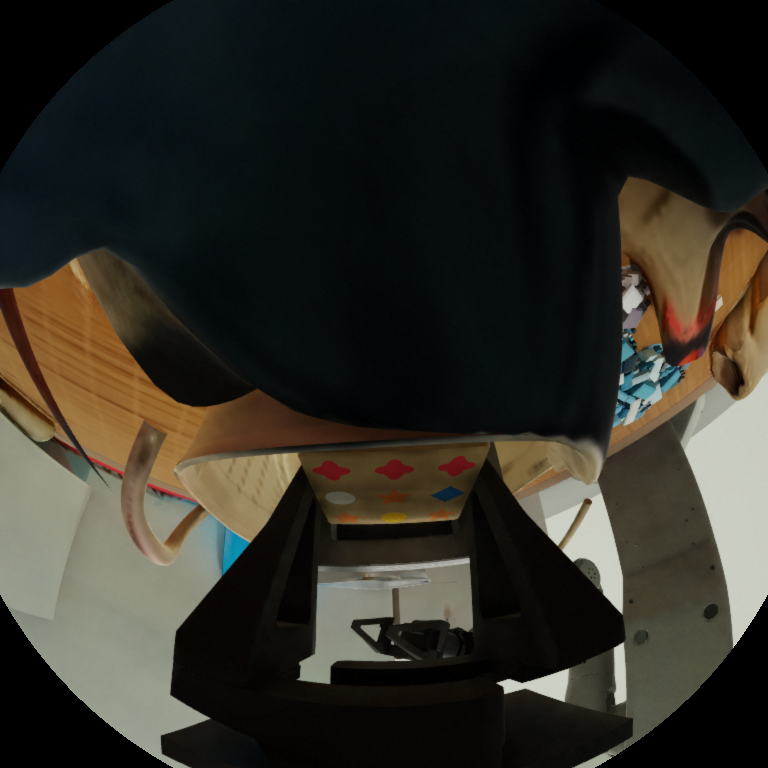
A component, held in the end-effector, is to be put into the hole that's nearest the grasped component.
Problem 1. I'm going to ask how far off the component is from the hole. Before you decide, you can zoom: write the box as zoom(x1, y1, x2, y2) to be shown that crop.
zoom(280, 370, 490, 580)
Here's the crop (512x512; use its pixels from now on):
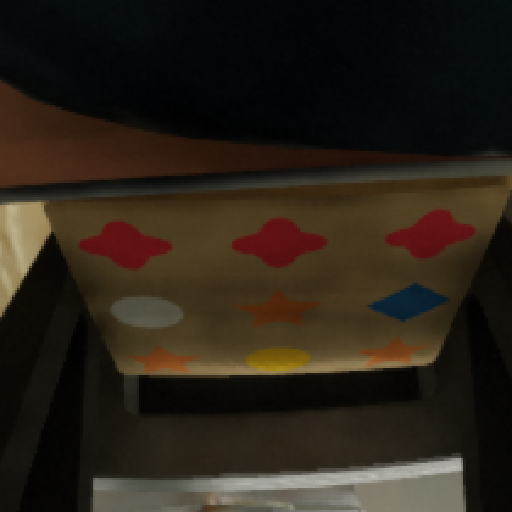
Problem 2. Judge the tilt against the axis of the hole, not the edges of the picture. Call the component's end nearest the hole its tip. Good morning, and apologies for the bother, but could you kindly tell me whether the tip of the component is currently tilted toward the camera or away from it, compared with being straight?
Toward
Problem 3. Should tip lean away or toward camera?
away
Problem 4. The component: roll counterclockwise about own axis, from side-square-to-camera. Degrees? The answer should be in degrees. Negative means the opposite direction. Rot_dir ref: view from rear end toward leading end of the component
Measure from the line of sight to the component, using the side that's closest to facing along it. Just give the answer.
2
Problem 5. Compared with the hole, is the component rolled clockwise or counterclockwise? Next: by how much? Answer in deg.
1 degree clockwise
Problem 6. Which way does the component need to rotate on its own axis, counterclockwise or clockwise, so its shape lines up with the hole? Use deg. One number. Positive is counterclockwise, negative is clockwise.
1
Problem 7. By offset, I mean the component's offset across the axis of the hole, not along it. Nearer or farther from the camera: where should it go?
nearer
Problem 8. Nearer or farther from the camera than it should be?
farther
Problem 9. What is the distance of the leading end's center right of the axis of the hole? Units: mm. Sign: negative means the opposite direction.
0
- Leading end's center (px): x=272, y=244
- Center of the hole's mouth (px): x=272, y=269
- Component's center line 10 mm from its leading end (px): x=272, y=216
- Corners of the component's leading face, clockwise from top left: x=141, y=138, x=393, y=129, x=434, y=366, x=119, y=377
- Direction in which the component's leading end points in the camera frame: [0.02, 0.74, 0.68]
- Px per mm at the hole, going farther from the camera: 4.6
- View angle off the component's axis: 31 degrees
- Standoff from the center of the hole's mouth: 5 mm
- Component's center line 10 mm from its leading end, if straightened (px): x=271, y=222
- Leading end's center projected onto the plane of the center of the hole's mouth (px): x=272, y=255
